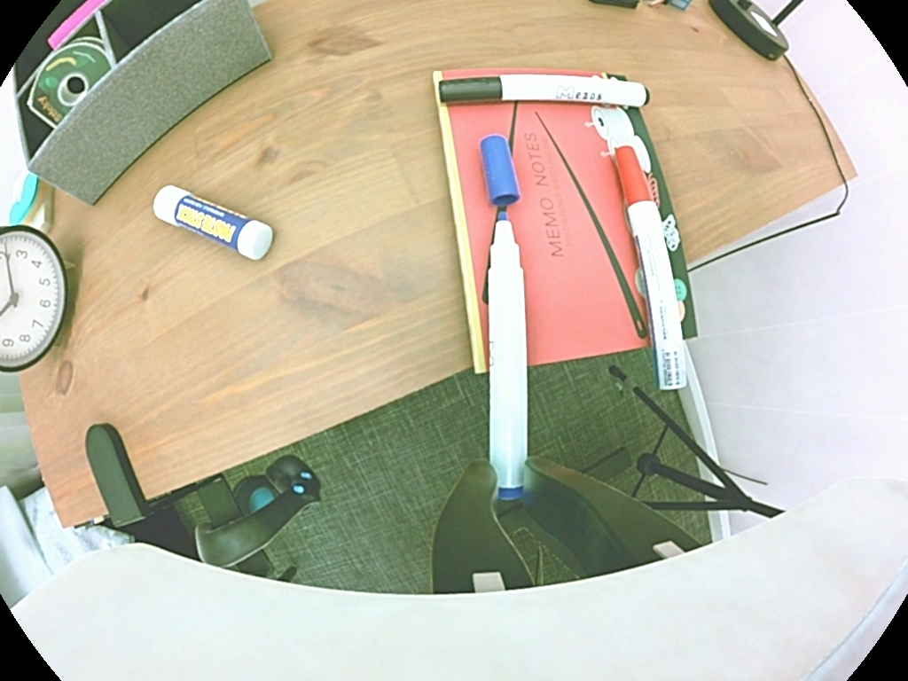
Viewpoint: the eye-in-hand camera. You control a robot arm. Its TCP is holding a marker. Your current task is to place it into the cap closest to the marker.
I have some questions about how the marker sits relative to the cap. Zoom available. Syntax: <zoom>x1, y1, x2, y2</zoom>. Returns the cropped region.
<zoom>440, 150, 550, 260</zoom>
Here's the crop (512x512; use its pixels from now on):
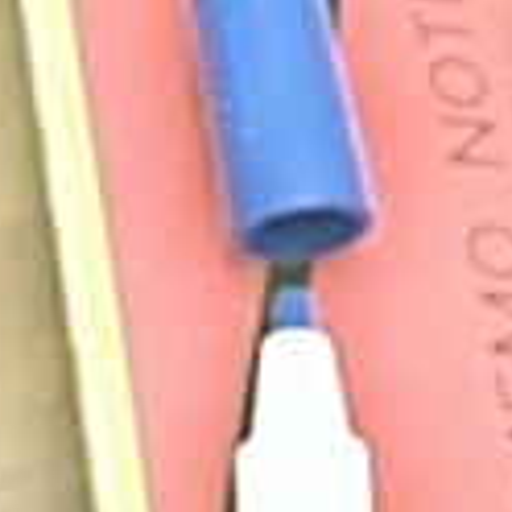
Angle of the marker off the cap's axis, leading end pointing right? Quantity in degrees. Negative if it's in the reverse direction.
6
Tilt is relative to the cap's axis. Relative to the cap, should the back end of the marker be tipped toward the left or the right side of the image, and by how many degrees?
Toward the right side, 6 degrees
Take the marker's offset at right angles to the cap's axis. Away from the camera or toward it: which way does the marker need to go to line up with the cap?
away
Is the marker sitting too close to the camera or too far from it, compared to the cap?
Too close
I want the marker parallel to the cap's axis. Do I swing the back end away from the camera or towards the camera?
away
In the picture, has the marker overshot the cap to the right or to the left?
It has overshot to the left.
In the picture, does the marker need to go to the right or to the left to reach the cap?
It needs to go to the right.
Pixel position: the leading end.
(292, 294)
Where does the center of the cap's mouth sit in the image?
(304, 233)
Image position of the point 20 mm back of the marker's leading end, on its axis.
(301, 476)
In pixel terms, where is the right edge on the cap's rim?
(362, 223)
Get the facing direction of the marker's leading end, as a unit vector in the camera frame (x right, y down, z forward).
[0.00, -0.99, 0.16]
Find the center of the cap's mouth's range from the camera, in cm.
17.5 cm
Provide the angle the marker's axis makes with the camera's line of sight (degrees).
61°
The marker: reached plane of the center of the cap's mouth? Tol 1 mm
no
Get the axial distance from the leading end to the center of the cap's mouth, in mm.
7.4 mm
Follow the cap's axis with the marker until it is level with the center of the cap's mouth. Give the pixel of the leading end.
(280, 229)
